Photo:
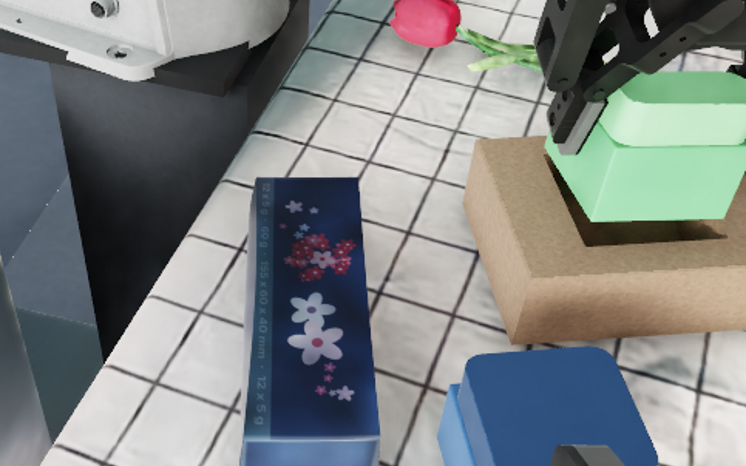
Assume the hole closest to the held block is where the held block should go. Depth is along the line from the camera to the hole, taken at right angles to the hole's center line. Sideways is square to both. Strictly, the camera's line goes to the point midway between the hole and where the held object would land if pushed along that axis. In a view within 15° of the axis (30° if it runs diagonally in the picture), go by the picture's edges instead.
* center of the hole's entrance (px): [631, 194]
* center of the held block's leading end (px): [629, 181]
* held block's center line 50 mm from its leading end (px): [664, 84]
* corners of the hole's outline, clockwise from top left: [542, 154], [673, 147], [728, 238], [585, 247]
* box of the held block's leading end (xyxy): [543, 145, 724, 222]
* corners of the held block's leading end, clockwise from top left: [543, 146], [664, 145], [724, 219], [590, 222]
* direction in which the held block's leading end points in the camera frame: [-0.05, 0.76, 0.65]
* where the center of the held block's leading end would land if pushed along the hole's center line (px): [622, 202]
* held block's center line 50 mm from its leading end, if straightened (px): [663, 91]
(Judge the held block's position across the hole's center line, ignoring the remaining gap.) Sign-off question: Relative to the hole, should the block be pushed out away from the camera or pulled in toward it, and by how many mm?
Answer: Out away from the camera, 8 mm
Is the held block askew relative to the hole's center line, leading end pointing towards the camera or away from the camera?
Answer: towards
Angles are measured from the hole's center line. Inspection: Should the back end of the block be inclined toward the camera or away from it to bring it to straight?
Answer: The back end should be inclined 7° toward the camera.
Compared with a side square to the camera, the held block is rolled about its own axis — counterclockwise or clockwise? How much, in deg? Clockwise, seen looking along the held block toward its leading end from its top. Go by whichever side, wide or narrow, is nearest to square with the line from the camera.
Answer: counterclockwise, 32 deg
